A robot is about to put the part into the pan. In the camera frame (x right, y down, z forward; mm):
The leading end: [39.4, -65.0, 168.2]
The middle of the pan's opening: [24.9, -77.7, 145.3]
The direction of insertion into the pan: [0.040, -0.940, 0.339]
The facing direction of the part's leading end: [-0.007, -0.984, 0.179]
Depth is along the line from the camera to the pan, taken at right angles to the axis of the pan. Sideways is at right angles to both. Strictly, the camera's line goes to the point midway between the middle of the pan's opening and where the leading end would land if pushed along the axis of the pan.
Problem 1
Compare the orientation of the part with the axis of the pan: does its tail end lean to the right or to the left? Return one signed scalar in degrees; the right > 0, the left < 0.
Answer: 1

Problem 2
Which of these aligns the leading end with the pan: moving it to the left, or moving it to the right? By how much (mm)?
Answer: 9 mm left

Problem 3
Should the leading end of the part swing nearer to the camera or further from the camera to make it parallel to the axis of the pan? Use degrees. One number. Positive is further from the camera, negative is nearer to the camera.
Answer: 10

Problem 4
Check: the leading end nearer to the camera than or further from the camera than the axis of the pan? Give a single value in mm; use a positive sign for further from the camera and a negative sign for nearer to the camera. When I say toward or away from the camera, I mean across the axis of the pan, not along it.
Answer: 28
